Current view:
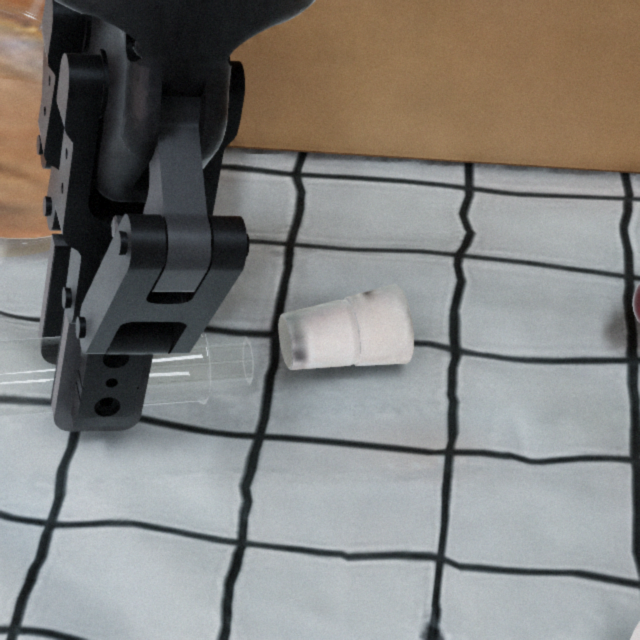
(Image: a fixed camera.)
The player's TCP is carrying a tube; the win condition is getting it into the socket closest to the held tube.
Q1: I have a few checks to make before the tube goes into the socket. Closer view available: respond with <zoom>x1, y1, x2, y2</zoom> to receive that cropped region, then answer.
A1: <zoom>150, 250, 300, 400</zoom>
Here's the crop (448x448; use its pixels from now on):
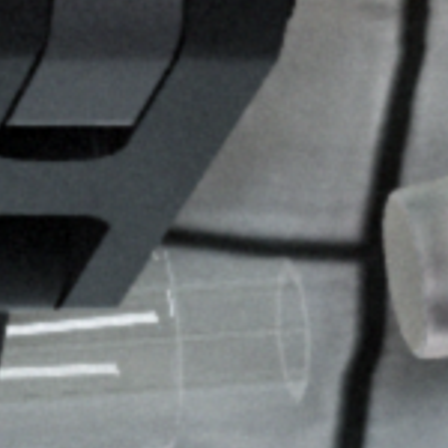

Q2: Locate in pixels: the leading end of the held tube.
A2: (292, 330)

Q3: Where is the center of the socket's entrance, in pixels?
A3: (404, 274)

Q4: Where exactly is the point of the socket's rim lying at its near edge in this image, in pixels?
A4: (420, 271)

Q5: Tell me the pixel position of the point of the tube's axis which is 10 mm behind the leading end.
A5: (181, 338)

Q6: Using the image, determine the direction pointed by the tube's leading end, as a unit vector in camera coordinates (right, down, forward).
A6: [0.96, -0.07, 0.26]

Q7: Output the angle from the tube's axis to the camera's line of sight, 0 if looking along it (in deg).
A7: 76.9

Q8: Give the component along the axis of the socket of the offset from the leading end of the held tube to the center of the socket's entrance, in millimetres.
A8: 10

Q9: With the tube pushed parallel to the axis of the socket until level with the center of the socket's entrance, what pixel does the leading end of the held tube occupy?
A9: (403, 312)

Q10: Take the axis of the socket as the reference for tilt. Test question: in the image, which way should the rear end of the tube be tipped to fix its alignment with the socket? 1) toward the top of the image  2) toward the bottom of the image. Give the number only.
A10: 2

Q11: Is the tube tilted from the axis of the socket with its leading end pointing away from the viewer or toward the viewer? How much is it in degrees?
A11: 1.9 degrees away

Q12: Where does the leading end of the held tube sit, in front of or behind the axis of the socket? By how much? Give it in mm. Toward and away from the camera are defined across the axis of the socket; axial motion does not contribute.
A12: 3 mm behind

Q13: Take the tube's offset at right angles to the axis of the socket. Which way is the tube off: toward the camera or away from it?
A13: Away from the camera, 3 mm.

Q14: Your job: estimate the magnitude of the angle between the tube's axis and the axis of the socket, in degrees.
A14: 5.2
